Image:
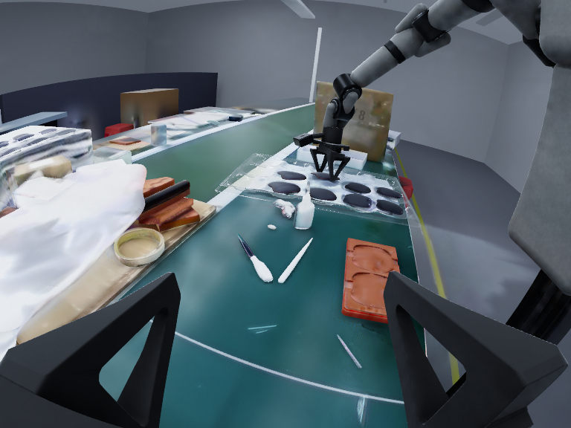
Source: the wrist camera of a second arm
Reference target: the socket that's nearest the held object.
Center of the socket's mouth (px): (324, 180)
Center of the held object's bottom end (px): (325, 176)
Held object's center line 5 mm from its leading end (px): (325, 175)
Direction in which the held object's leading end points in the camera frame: [-0.13, 0.93, 0.34]
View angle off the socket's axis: 70 deg

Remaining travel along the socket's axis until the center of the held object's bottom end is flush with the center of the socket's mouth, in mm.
Can't tell exactly at this size: roughly 0 to 59 mm. A closer look would settle it.
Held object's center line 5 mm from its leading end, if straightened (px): (325, 175)
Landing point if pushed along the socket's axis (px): (324, 179)

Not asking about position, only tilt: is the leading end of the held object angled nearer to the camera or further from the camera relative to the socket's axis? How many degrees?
Nearer, 8 deg

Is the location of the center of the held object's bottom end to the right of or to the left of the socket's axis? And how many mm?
Unclear from this view: somewhere between 3.0 mm left and 10.0 mm right. A closer look or another angle would help.
